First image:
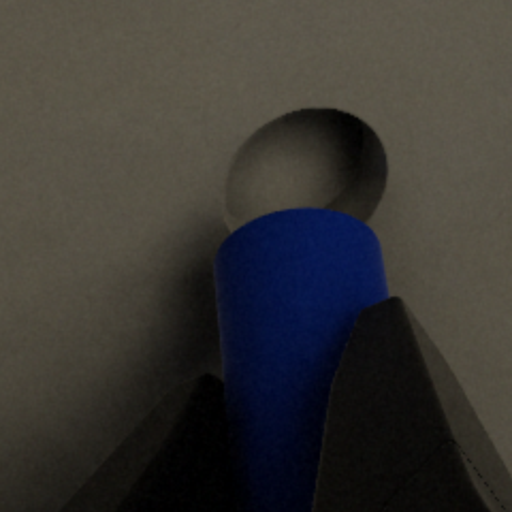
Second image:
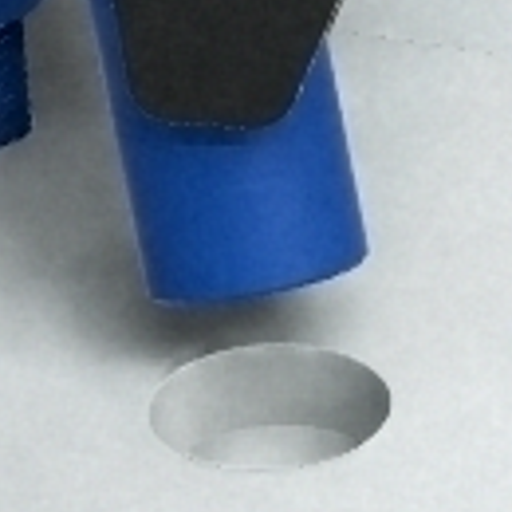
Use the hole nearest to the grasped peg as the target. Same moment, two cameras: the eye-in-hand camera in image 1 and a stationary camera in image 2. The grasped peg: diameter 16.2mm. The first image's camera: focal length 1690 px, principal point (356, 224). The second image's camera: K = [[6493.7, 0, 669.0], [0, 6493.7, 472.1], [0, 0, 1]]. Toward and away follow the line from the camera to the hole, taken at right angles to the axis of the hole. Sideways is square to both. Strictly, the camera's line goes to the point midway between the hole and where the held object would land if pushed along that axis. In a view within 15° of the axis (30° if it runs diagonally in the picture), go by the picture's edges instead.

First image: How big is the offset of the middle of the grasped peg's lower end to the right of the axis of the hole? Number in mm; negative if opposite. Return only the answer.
-4.3

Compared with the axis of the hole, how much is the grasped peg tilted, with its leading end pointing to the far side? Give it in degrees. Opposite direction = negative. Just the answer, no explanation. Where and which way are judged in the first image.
-12

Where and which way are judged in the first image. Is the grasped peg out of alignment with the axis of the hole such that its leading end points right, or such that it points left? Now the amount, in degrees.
right, 18 deg

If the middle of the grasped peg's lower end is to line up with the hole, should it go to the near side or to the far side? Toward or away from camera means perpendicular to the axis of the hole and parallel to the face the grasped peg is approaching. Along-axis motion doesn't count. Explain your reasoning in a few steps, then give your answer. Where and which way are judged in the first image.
The first image: leading end at (297, 257), hole at (305, 186)
The second image: leading end at (259, 279), hole at (269, 404)
Let g be the gap along the axis, d the offset away from the first image's camera, and s the offset to the right in the first image
s ≈ -4.3 mm
In the first image it looks 5.4 mm out along the axis: 0.59 g + 0.81 d + 0.02 s = 5.4
In the second image it looks 9.0 mm out along the axis: 0.86 g + 0.1 d - 0.51 s = 9.0
Solving: g = 7.8 mm, d = 1.1 mm
So: near side
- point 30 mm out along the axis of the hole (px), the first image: (415, 360)
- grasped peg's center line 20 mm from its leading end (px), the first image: (320, 435)
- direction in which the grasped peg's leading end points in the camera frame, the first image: [-0.12, -0.78, 0.62]
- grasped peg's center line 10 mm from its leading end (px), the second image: (232, 143)
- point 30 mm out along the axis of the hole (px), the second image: (246, 34)
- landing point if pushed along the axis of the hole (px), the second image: (265, 373)
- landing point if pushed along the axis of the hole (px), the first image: (273, 216)

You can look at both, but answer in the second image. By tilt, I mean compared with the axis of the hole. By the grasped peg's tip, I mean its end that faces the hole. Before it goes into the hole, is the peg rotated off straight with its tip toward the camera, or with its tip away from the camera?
It's rotated with its tip toward the camera.

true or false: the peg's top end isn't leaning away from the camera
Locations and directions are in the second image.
false
